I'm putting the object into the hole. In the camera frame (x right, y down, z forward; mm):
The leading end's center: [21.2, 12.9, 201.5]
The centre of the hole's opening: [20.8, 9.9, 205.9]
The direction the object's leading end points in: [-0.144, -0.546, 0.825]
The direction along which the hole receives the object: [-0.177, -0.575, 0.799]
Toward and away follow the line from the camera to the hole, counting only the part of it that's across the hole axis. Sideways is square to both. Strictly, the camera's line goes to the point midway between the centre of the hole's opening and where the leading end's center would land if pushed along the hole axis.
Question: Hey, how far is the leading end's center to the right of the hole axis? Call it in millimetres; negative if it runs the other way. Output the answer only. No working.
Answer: -0.5
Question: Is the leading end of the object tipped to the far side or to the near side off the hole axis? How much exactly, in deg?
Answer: Far side, 3°
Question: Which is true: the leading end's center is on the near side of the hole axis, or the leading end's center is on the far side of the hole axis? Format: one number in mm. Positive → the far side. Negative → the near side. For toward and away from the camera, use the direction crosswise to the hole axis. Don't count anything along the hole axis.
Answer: -0.3
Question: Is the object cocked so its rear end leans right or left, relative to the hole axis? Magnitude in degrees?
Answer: Left, 1°
